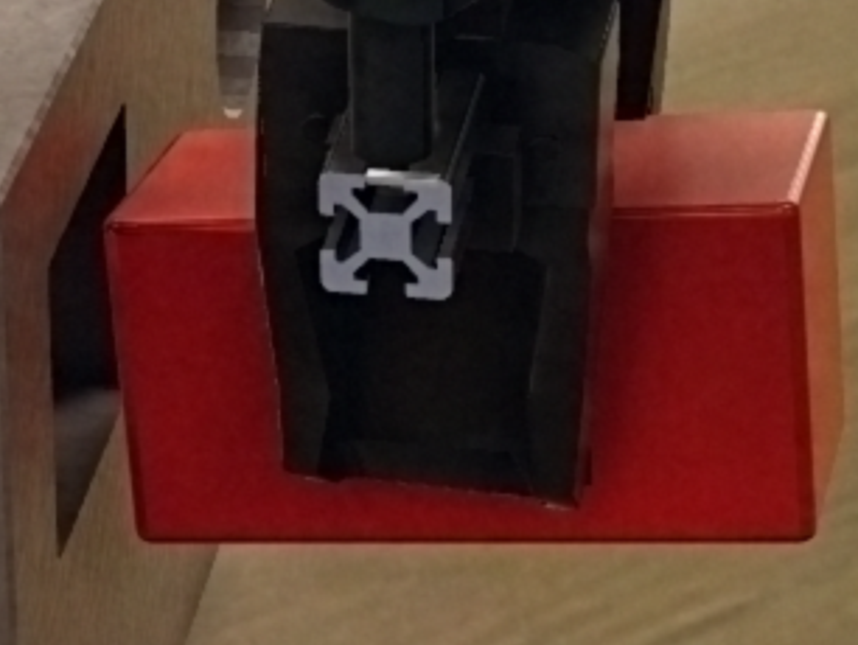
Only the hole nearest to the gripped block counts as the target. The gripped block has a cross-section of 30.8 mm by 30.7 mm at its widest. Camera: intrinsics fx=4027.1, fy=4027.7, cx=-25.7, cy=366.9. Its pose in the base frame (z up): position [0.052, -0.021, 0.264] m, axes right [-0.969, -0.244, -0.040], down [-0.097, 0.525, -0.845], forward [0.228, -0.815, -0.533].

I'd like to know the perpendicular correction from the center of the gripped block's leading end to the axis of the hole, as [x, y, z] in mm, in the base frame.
[0.0, -0.3, -0.5]
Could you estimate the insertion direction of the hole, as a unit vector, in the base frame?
[1.00, 0.00, 0.00]
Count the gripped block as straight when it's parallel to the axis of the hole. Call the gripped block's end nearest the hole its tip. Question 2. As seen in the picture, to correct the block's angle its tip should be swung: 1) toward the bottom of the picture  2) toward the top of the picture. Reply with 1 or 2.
2
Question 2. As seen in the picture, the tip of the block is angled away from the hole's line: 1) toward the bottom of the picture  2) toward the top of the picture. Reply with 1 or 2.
1
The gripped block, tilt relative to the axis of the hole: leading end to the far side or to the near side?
far side
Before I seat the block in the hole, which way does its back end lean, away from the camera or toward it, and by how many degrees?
Toward the camera, by 5 degrees.
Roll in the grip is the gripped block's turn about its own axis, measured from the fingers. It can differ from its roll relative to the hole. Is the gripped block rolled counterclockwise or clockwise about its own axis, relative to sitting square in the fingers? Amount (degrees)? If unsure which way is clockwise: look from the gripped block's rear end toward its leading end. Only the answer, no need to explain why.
12° clockwise
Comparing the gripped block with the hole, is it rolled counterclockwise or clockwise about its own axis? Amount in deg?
12° clockwise
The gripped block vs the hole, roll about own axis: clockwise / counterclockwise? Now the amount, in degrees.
12° clockwise
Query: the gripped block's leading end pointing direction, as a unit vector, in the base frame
[0.99, -0.01, -0.14]
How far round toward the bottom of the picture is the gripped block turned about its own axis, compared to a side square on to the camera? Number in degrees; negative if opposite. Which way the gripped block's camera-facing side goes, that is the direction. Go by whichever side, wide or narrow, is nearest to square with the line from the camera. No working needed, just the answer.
18
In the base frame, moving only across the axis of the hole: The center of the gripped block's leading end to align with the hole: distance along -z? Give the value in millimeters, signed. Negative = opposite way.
0
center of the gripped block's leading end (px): x=153, y=332
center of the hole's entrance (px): x=91, y=328
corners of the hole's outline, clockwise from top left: x=125, y=98, x=131, y=384, x=57, y=565, x=47, y=266
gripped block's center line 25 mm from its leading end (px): x=418, y=327
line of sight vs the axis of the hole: 78°
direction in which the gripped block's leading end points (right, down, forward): [-0.95, 0.01, 0.30]
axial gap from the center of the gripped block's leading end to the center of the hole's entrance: 6 mm
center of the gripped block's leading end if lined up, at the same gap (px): x=154, y=335
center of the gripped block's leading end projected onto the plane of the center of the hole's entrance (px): x=91, y=326
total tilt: 8°
